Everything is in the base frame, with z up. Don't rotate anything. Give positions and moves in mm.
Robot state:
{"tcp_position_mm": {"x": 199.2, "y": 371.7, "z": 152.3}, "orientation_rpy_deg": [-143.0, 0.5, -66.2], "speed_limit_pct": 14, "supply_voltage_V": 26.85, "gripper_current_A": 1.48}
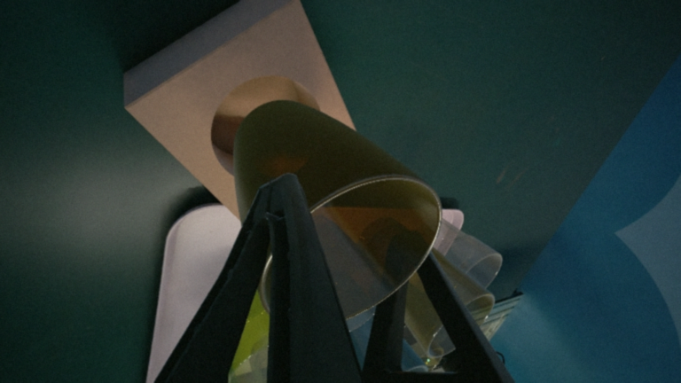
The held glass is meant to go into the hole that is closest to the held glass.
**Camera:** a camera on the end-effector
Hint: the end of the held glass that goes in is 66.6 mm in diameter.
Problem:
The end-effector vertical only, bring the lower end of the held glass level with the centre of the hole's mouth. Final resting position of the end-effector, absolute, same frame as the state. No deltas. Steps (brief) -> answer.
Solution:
Now at {"x": 199.2, "y": 371.7, "z": 152.3}
Move by {"x": 0.0, "y": 0.0, "z": -6.7}
x: 199.2 + 0.0 = 199.2
y: 371.7 + 0.0 = 371.7
z: 152.3 - 6.7 = 145.6
So: {"x": 199.2, "y": 371.7, "z": 145.6}
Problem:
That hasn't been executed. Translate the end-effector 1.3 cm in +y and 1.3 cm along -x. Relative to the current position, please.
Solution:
{"x": -13.0, "y": 13.0, "z": 0.0}
